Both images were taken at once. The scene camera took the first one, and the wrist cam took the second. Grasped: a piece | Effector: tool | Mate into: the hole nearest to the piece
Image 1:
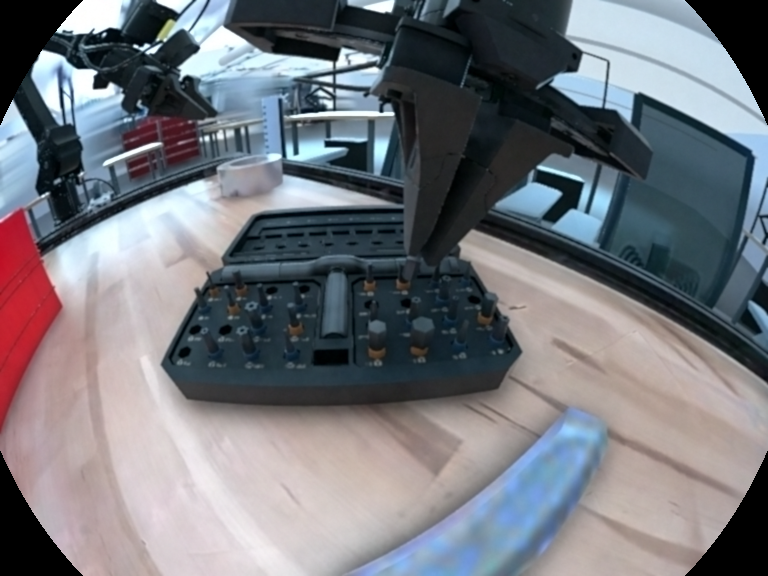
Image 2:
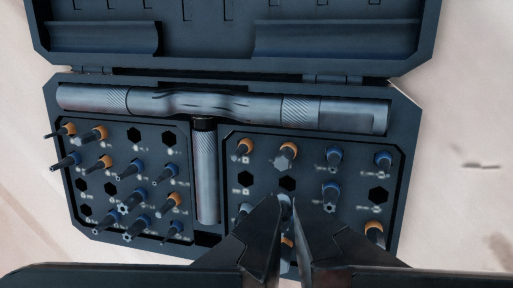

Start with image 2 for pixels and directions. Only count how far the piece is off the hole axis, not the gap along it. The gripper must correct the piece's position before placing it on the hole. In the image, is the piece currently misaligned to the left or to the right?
To the left
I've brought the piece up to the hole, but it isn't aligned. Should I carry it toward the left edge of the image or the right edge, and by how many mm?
The right edge, 0.9 mm
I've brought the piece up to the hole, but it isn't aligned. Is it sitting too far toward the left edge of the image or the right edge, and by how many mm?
The left edge, 0.9 mm
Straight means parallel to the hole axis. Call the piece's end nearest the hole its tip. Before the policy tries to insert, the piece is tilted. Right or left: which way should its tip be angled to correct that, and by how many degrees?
Right, 9 degrees
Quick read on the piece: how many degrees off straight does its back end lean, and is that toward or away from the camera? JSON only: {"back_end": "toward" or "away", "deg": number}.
{"back_end": "toward", "deg": 17}
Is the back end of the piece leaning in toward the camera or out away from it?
toward
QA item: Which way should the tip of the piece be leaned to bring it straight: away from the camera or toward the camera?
The tip should be leaned 17° toward the camera.
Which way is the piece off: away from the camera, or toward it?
toward
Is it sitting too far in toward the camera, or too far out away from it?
Too far in toward the camera
